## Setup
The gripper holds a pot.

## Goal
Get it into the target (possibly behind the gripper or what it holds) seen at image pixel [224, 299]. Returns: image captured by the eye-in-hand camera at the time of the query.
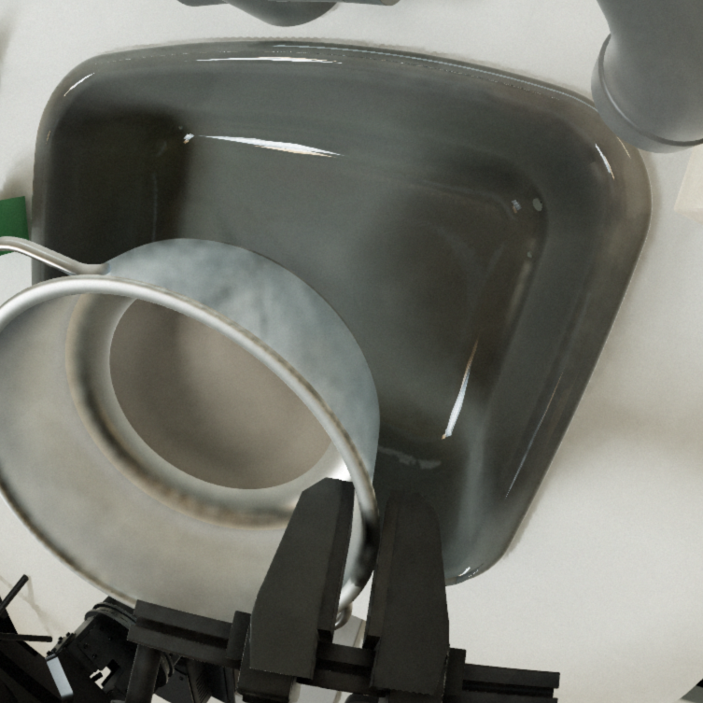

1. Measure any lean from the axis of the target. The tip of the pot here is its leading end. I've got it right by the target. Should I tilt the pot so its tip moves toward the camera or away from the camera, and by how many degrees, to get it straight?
Tip toward the camera, 5.6°
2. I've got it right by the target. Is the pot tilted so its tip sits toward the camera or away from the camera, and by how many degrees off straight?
Tip away from the camera, 5.6°
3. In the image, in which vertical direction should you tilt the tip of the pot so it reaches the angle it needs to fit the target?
Down
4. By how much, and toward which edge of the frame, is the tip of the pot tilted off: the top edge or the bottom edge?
14.1° toward the top edge
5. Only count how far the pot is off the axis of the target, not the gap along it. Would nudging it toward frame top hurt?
No
